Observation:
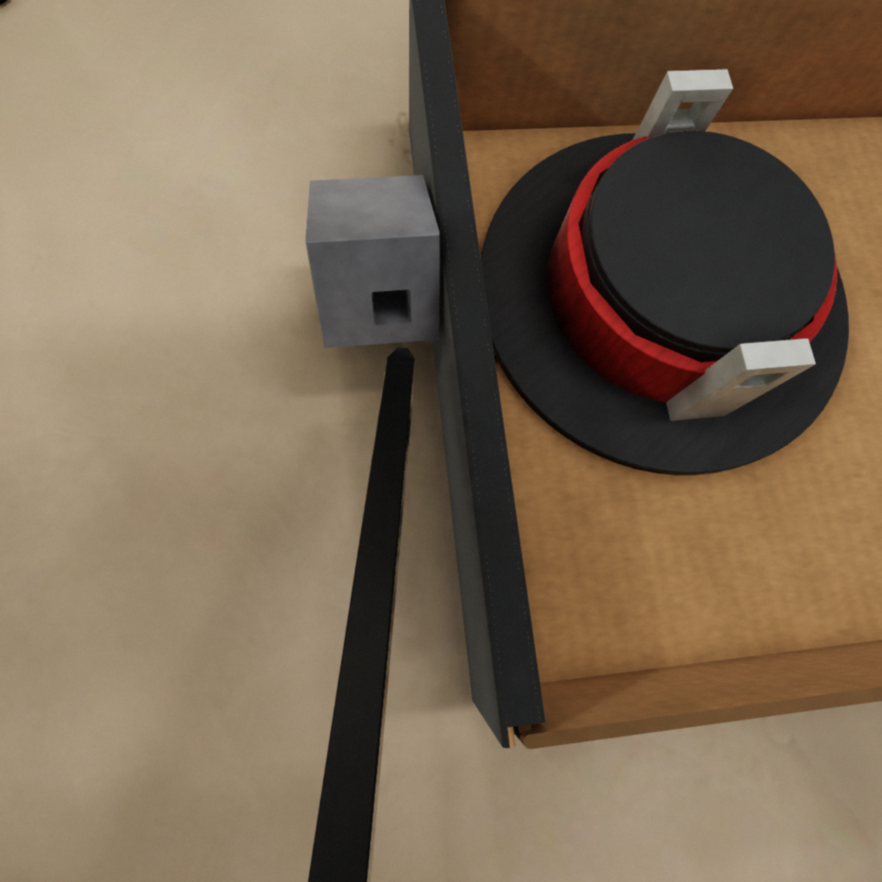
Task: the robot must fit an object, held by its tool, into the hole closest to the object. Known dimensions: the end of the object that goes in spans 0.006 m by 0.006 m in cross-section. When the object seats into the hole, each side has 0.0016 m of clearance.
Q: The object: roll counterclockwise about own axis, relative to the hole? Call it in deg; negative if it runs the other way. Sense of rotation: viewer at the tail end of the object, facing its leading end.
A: -2

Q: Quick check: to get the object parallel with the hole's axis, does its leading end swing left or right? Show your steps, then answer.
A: Leading end at (402, 352)
50 mm back along its center line: (382, 526)
If it were straight, that would be at (427, 529)
The difference has a component of 44.3 px left
At about 6.07 px/mm, that's 44.3 / 6.07 = 7.3 mm
Its tail end leans asin(7.3 / 50) = 8° that way, so its leading end points right
Answer: left

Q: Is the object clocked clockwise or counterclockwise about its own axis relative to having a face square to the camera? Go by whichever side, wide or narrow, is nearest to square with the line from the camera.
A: counterclockwise

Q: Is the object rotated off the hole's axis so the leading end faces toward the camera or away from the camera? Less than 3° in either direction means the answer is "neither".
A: neither

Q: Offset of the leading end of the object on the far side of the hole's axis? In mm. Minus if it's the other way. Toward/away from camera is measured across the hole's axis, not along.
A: +2.5
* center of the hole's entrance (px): (392, 307)
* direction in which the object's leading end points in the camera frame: [0.02, -0.68, 0.73]
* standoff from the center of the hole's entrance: 15.3 mm
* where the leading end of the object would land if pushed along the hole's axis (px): (397, 315)
